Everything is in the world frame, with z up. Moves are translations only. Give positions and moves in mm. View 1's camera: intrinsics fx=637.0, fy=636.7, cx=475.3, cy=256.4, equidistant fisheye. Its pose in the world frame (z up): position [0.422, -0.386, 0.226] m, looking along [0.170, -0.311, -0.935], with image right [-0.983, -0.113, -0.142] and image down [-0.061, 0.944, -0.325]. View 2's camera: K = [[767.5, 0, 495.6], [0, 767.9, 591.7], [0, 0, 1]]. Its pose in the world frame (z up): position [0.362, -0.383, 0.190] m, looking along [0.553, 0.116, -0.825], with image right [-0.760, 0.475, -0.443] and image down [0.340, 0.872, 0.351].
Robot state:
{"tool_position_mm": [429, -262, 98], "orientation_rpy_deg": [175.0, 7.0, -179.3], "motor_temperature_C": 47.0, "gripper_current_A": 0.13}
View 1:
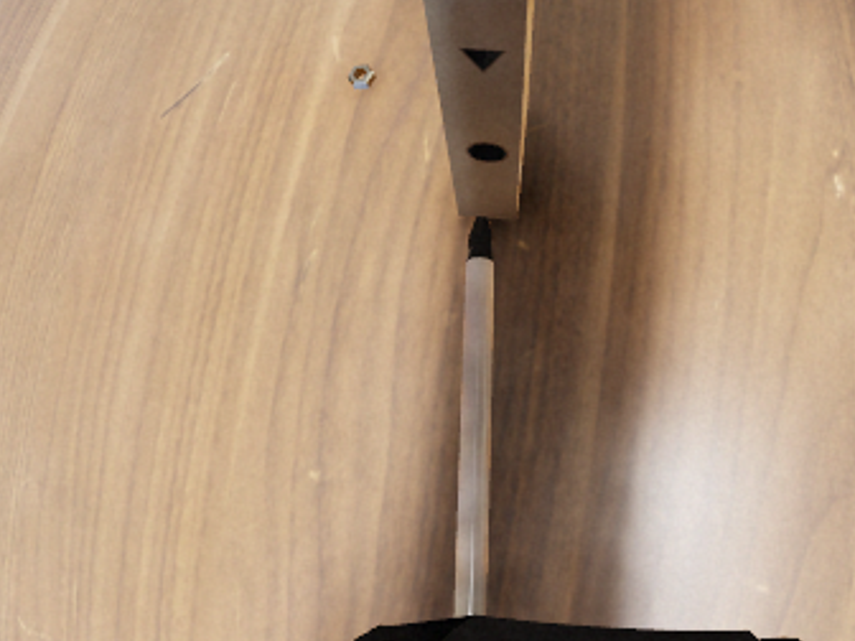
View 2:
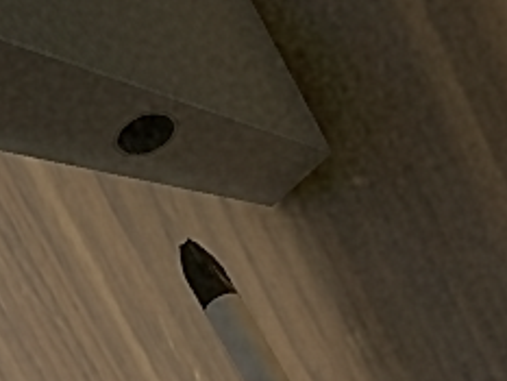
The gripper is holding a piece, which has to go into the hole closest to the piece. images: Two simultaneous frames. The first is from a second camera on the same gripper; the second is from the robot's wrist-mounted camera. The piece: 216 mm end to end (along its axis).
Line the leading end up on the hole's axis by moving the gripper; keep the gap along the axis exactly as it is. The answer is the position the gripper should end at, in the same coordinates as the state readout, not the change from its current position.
[431, -262, 92]

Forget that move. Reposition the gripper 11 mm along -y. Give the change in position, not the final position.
[0, -11, 0]
